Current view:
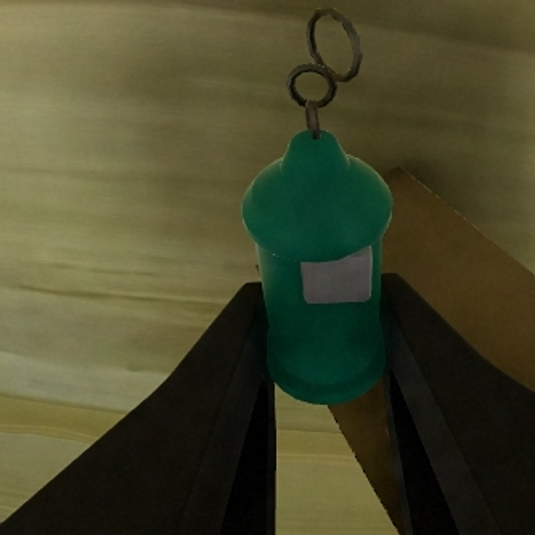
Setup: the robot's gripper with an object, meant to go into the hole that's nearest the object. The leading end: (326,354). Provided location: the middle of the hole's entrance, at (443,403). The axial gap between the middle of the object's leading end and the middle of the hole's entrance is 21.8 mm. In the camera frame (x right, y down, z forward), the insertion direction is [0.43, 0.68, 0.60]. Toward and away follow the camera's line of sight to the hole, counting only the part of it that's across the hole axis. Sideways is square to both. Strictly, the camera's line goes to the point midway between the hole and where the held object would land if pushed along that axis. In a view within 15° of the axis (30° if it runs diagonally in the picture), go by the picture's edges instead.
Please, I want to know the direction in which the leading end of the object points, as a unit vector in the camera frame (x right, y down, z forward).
[0.00, 0.72, 0.70]

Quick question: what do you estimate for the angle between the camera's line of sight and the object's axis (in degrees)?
36°

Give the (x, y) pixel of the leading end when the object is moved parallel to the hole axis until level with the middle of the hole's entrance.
(382,421)

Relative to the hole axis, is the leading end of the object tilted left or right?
Left

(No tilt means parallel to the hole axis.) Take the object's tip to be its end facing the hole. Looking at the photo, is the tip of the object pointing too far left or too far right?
It's pointing too far left.

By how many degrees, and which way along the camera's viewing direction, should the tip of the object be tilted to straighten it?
15° toward the camera

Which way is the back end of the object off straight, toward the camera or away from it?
Toward the camera, by 15°.
